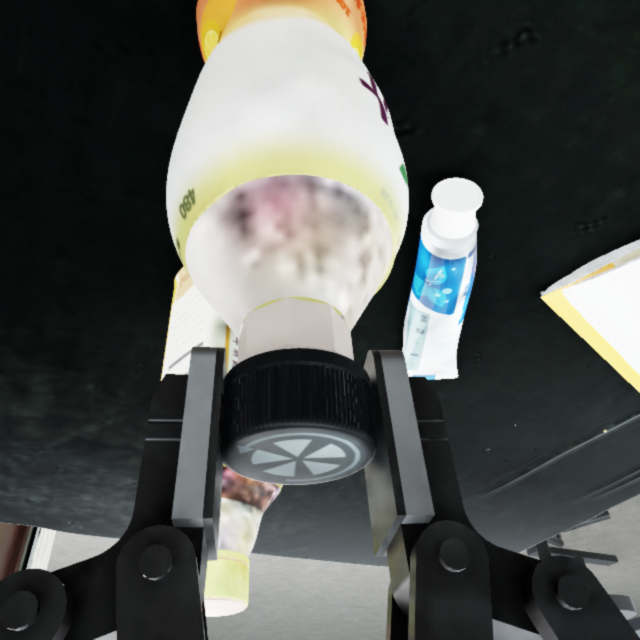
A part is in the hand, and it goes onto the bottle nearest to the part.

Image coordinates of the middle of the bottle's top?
(296, 379)

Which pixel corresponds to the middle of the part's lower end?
(297, 387)

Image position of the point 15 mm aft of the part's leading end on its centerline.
(298, 453)

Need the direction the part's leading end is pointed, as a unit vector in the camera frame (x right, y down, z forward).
[-0.04, -0.81, 0.58]

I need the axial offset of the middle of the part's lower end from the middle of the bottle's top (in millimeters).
2.0 mm

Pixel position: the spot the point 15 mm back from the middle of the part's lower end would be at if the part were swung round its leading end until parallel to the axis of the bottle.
(299, 451)

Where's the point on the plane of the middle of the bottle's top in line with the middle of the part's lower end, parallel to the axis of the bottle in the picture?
(296, 379)

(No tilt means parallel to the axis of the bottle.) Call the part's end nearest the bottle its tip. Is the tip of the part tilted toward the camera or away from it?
toward

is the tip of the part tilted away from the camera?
no

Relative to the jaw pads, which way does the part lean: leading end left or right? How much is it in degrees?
0 degrees

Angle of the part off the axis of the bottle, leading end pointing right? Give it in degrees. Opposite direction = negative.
1
